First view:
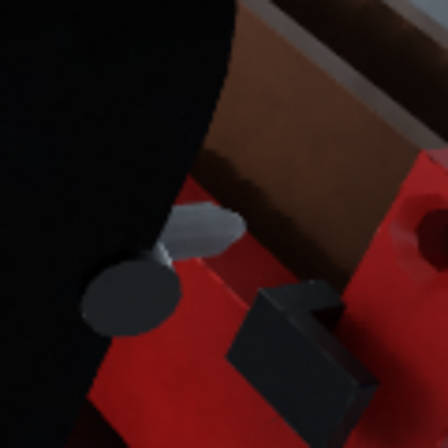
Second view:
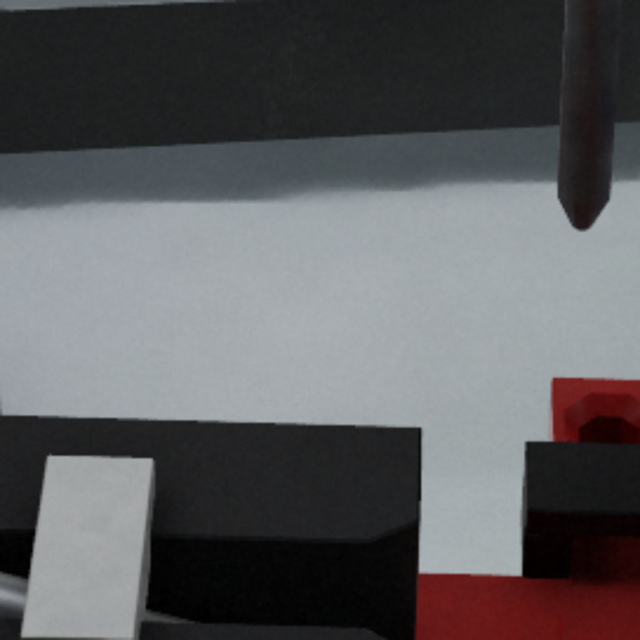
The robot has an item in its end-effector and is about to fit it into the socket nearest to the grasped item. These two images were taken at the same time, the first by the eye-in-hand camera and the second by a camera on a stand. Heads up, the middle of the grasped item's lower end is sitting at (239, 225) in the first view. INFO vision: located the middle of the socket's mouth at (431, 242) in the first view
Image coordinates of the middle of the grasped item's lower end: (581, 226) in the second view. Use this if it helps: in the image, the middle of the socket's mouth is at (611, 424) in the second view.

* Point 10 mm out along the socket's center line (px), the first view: (374, 251)
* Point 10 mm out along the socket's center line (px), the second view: (616, 360)
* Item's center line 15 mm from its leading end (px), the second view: (587, 120)
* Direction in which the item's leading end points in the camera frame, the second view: [-0.02, 0.76, 0.65]
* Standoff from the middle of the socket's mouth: 28.2 mm
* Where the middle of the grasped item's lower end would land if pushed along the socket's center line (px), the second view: (567, 411)
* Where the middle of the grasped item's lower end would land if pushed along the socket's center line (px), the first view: (407, 201)
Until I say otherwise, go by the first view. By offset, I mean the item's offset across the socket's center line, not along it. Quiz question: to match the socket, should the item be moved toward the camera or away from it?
Toward it
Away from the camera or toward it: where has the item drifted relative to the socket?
Away from it
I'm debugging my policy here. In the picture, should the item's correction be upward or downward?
Downward
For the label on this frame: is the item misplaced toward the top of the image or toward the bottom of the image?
Top
